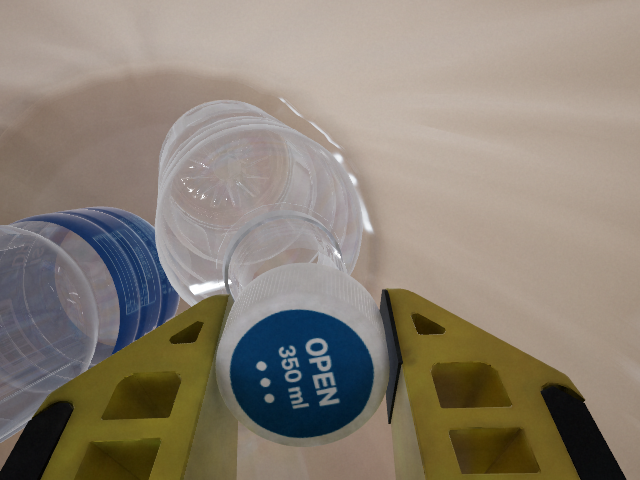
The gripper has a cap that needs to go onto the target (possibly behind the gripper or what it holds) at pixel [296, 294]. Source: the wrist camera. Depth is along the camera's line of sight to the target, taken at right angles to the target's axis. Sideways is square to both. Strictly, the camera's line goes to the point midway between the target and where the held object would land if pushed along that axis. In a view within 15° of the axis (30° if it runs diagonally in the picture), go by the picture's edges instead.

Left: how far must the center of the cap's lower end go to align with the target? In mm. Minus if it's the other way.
-2.5

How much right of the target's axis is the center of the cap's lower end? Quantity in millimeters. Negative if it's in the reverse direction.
-2.5

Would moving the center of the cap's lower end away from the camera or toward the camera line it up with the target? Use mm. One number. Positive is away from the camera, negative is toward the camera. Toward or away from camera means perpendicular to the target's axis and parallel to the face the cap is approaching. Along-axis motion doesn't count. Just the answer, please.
1.3

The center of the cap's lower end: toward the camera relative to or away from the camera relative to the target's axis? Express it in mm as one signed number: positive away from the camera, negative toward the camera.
-1.3

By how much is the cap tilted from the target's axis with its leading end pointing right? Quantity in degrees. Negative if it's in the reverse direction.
13

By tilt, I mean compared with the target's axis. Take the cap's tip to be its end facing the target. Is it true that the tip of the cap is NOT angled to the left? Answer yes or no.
yes

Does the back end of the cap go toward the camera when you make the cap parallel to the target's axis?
No

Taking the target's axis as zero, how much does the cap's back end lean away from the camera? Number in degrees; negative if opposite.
-8
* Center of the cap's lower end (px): (305, 336)
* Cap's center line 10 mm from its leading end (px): (303, 362)
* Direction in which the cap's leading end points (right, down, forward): [0.01, -0.29, 0.96]
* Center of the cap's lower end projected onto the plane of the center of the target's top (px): (284, 295)
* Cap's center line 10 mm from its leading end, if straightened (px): (318, 362)
